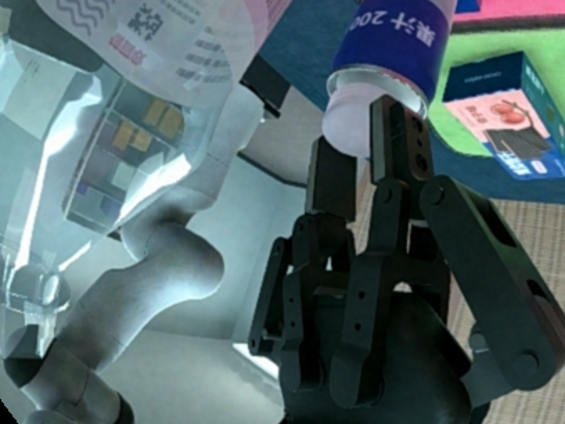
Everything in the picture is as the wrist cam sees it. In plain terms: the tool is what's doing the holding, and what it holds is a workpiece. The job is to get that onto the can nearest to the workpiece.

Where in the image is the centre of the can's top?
(377, 97)
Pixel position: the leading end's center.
(363, 111)
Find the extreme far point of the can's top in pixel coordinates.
(370, 115)
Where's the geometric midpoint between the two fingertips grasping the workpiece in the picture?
(362, 138)
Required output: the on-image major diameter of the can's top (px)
89 px
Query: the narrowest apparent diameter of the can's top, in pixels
44 px
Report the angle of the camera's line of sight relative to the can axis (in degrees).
61°
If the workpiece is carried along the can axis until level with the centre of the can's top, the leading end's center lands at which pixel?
(370, 91)
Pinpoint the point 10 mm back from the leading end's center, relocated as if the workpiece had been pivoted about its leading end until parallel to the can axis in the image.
(356, 130)
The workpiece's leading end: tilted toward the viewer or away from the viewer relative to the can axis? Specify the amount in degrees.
Away, 22°
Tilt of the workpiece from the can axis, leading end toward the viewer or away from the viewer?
Away
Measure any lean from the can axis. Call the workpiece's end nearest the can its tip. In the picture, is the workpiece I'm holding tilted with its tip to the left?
Yes
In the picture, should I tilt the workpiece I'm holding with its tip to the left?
No
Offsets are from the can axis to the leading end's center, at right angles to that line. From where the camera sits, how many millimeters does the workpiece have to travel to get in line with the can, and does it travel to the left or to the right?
4.1 mm, to the right
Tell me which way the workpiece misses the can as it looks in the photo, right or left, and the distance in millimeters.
Left, 4.1 millimeters
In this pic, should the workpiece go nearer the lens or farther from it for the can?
Farther
